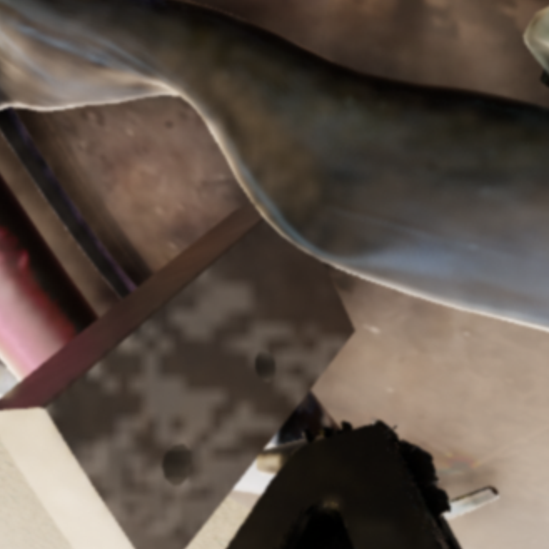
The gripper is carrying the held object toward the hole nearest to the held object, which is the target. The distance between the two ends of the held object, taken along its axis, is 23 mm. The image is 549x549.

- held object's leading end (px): [262, 461]
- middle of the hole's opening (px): [178, 464]
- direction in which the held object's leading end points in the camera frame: [-0.83, 0.26, 0.49]
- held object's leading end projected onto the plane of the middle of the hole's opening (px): [164, 464]

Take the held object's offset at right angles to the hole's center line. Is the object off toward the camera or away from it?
toward

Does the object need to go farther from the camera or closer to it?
Farther from the camera, by 3 mm.

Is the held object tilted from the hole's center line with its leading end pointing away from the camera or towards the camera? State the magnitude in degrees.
0 deg

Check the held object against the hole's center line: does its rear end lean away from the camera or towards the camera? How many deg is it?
0 deg
